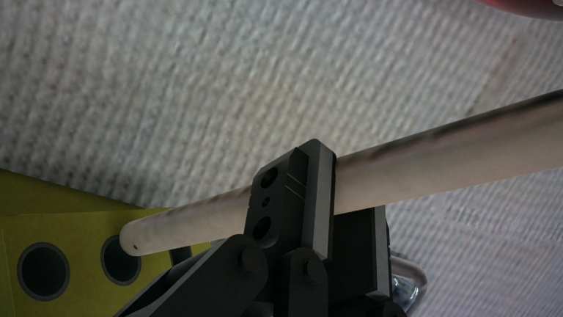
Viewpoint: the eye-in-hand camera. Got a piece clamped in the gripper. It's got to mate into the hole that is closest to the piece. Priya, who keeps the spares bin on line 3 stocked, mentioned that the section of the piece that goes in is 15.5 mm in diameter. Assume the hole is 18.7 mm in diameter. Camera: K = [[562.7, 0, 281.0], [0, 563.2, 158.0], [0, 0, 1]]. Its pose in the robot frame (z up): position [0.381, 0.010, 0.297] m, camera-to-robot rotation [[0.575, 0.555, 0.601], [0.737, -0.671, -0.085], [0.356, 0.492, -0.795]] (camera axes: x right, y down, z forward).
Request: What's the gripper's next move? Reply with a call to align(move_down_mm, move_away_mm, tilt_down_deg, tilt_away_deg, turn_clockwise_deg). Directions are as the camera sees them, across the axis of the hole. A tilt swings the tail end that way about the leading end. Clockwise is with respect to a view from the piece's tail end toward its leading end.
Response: align(6.9, -6.4, -3, 16, 0)
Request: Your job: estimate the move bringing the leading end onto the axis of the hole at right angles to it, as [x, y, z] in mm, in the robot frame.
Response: [-0.1, -5.0, 8.0]
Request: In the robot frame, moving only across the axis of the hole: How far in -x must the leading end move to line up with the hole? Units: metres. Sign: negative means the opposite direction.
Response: 0.000
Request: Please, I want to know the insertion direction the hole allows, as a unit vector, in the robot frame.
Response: [0.00, -0.85, -0.53]
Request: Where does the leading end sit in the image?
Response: (133, 239)
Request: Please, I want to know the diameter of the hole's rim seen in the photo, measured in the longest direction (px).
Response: 43 px
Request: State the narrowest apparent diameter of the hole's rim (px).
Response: 33 px
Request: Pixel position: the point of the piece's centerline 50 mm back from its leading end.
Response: (195, 222)
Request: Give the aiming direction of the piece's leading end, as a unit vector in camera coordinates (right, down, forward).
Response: [-0.66, 0.23, 0.72]
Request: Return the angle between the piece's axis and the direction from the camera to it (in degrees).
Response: 28 deg
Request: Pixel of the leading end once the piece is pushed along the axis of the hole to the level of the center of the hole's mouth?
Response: (127, 241)
